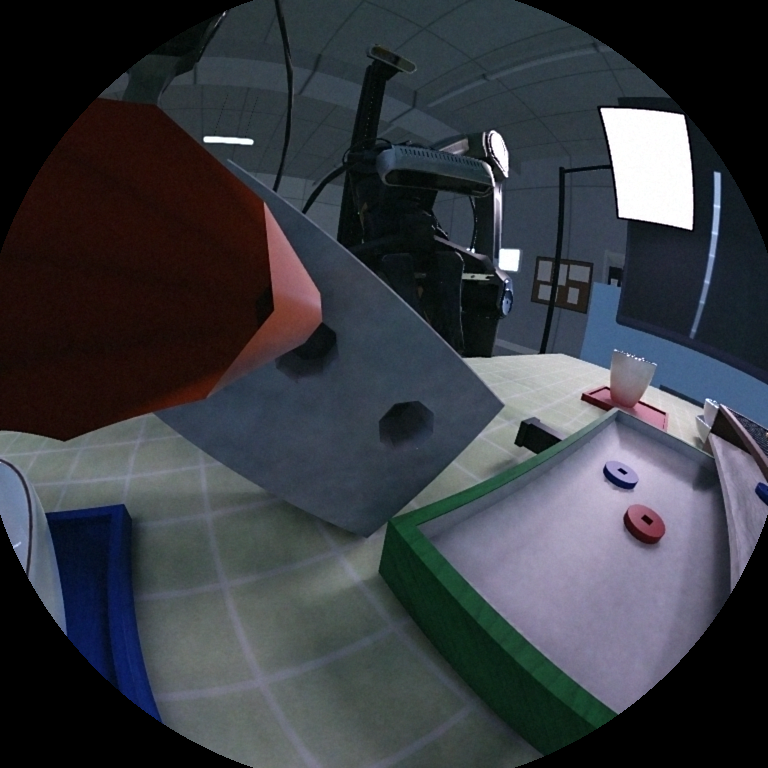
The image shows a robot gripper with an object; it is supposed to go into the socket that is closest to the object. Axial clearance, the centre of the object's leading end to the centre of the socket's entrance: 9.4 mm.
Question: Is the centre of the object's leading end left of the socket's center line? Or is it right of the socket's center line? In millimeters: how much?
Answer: Left, 2.8 mm
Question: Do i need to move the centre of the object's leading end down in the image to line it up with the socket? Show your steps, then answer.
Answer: Leading end at (288, 311), socket at (305, 351)
Gap along the axis ≈ 9.4 mm
Pushed straight in, it lands at (292, 308)
Its miss has a component of 44.0 px up in the image
Scale that way ≈ 3.59 px/mm
Offset = 44.0 / 3.59 = 12.3 mm
Final answer: Yes
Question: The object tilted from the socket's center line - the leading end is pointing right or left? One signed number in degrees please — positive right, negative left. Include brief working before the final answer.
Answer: Leading end at (288, 311)
30 mm back along its center line: (248, 301)
If it were straight, that would be at (258, 332)
The difference has a component of 8.1 px left
At about 7.03 px/mm, that's 8.1 / 7.03 = 1.2 mm
Its tail end leans asin(1.2 / 30) = 2° that way, so its leading end points right
Final answer: 2
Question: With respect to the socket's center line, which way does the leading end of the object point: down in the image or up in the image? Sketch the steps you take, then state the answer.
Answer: Leading end at (288, 311)
30 mm back along its center line: (248, 301)
If it were straight, that would be at (258, 332)
The difference has a component of 32.1 px up in the image
At about 7.4 px/mm, that's 32.1 / 7.4 = 4.3 mm
Its tail end leans asin(4.3 / 30) = 8° that way, so its leading end points down in the image
Final answer: Down
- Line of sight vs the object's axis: 11°
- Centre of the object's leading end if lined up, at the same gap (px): (303, 360)
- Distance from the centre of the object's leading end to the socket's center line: 12.6 mm
